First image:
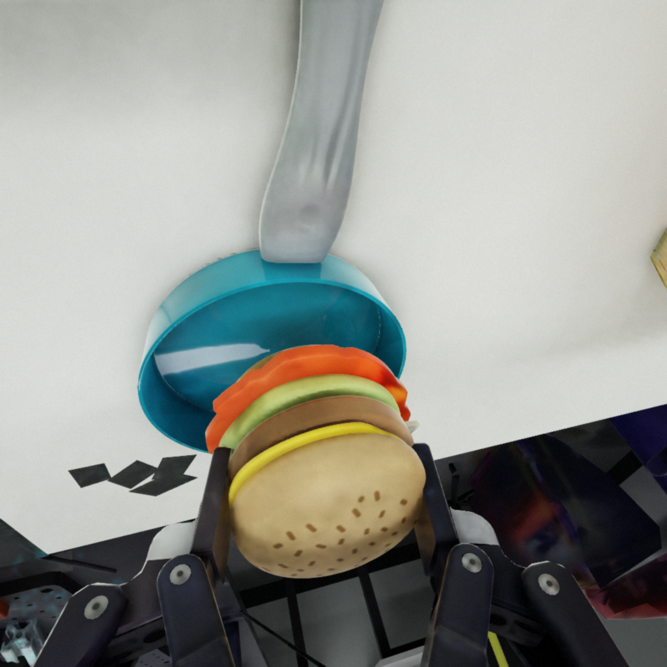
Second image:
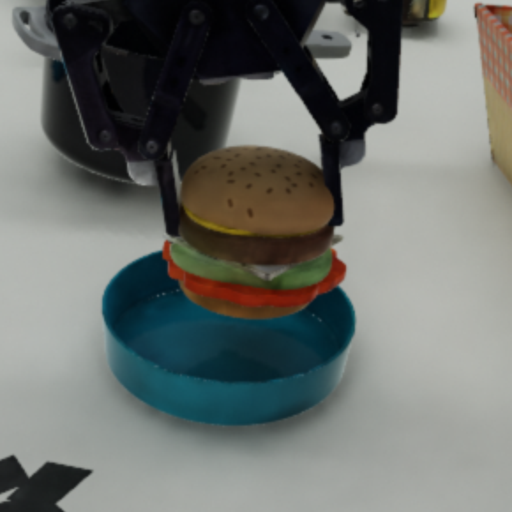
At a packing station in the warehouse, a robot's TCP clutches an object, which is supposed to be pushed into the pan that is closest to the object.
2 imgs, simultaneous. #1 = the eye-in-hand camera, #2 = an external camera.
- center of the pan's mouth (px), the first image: [282, 385]
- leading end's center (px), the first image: [300, 395]
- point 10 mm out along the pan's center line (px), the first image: [286, 403]
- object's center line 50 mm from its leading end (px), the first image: [331, 507]
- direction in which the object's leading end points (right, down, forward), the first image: [-0.26, -0.63, 0.73]
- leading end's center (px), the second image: [246, 290]
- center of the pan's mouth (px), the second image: [231, 307]
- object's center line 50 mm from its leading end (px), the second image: [257, 187]
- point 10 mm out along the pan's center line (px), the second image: [233, 289]
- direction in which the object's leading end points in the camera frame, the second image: [-0.15, 0.89, 0.43]
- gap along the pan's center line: 8.8 mm
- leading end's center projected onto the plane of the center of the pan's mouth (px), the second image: [244, 306]
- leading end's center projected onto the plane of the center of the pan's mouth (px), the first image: [296, 379]

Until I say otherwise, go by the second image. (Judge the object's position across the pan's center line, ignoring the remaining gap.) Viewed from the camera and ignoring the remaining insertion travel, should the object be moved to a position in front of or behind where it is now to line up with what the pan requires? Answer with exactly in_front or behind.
in_front

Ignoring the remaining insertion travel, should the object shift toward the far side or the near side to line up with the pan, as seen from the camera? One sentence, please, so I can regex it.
It should shift toward the near side.

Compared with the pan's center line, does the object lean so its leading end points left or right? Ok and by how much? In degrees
0°

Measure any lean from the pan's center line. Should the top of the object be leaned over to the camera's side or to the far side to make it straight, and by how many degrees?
To the camera's side, 5 degrees.

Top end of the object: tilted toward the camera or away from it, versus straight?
Away

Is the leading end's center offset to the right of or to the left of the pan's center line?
right
